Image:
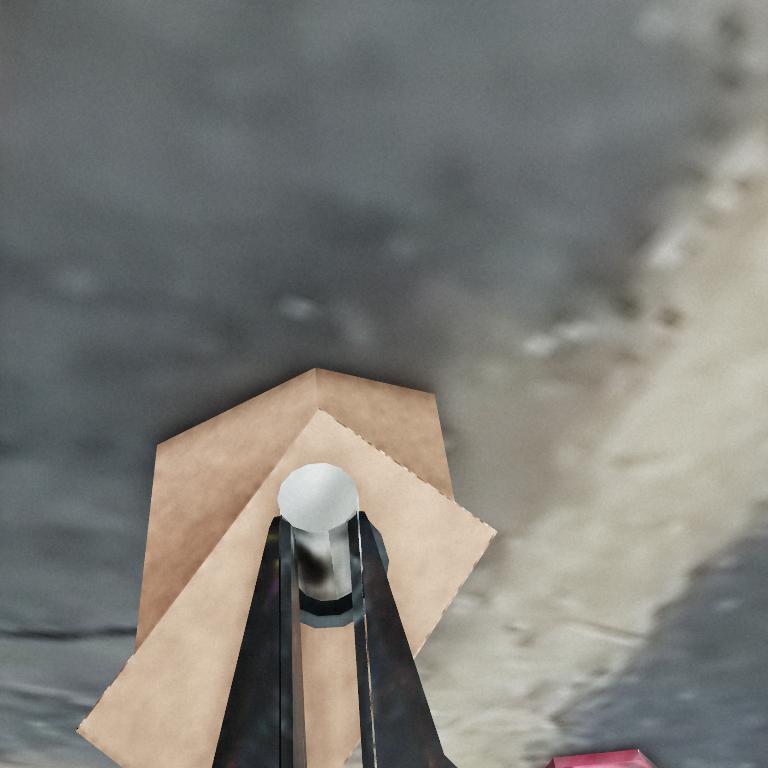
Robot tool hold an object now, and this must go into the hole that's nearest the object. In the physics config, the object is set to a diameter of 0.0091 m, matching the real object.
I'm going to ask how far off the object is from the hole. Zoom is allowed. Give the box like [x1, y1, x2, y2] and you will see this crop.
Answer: [200, 470, 430, 700]
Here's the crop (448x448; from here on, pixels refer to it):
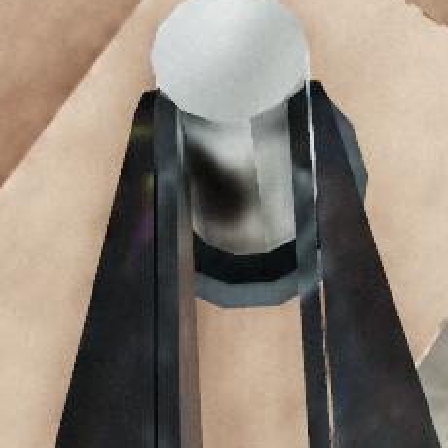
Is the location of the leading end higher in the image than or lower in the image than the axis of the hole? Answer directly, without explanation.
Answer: Lower
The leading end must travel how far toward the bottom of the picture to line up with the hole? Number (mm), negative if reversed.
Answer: -2.2
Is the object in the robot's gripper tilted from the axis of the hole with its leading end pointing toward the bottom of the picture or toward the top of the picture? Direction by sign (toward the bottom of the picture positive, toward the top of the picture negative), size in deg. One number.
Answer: 21
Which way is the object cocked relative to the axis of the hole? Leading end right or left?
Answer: Right
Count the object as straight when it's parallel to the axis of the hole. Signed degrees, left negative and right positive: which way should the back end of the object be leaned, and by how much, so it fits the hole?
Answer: +4°
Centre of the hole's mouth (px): (246, 183)
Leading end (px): (249, 191)
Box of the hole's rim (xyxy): [148, 86, 343, 284]
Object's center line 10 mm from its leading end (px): (238, 117)
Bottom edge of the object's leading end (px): (246, 255)
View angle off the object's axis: 27°
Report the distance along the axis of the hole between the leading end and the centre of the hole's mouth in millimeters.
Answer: Unclear from nearly end-on: roughly 6 to 20 mm. A side view would help.
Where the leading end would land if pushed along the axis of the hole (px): (249, 213)
